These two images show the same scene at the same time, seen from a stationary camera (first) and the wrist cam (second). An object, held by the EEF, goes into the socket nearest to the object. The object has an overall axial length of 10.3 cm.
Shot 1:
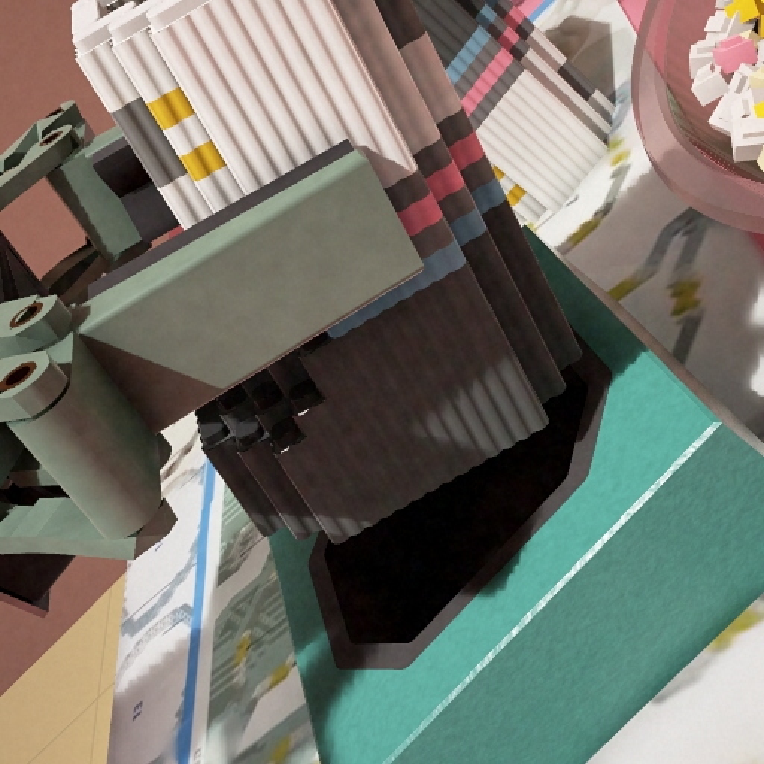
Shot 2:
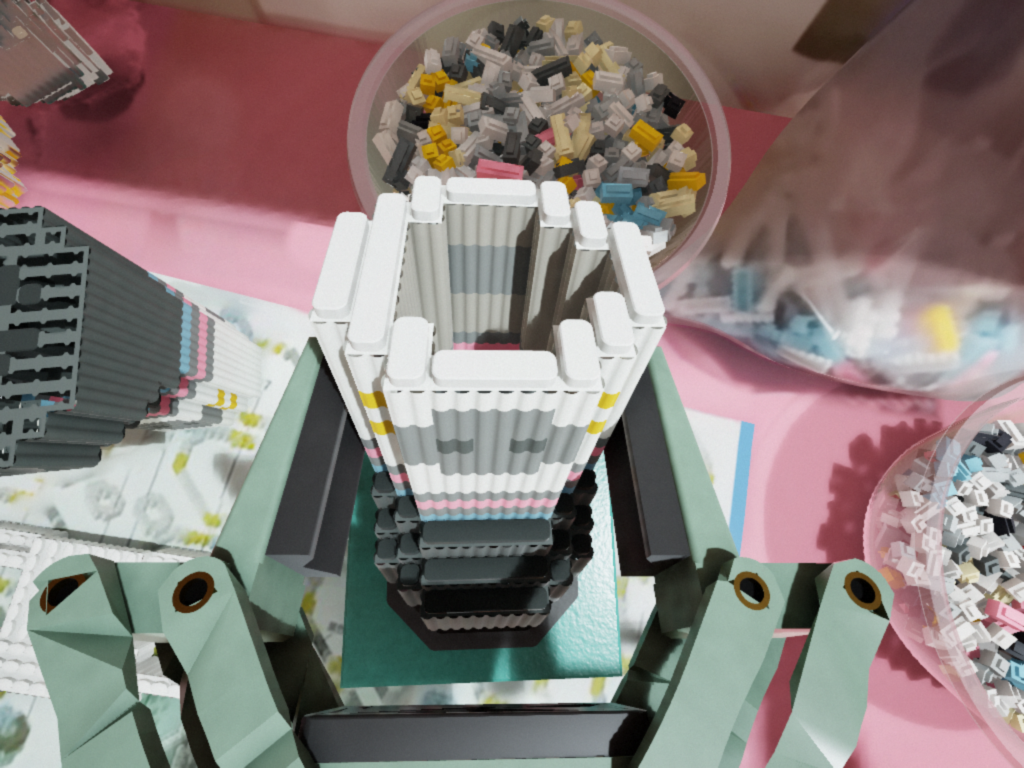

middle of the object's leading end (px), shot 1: (401, 406)
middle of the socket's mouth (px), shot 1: (444, 478)
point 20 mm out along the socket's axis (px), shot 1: (381, 437)
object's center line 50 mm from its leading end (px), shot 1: (294, 226)
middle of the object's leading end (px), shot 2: (484, 506)
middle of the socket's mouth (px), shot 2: (483, 524)
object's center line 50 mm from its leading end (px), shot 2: (487, 445)
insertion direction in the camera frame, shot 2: [-0.05, 0.20, 0.98]
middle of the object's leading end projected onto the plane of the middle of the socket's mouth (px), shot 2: (484, 502)
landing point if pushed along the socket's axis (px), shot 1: (470, 452)
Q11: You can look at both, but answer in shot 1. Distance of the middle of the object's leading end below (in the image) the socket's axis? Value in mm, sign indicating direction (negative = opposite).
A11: -8.3
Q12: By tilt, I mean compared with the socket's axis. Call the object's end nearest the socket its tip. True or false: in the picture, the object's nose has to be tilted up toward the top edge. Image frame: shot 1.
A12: True
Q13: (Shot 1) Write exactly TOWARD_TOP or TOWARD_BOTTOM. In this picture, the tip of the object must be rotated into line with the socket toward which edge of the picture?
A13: TOWARD_TOP
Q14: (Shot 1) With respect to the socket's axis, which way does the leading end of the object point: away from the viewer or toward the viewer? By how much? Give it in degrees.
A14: away, 8°
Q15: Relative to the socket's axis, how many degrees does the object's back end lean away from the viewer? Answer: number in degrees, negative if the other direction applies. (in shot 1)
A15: -8
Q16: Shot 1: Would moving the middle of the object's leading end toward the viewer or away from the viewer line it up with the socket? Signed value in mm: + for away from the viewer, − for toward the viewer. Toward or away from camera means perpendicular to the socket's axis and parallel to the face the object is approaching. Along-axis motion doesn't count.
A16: 3.2
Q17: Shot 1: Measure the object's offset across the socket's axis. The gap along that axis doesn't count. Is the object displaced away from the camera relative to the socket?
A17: No
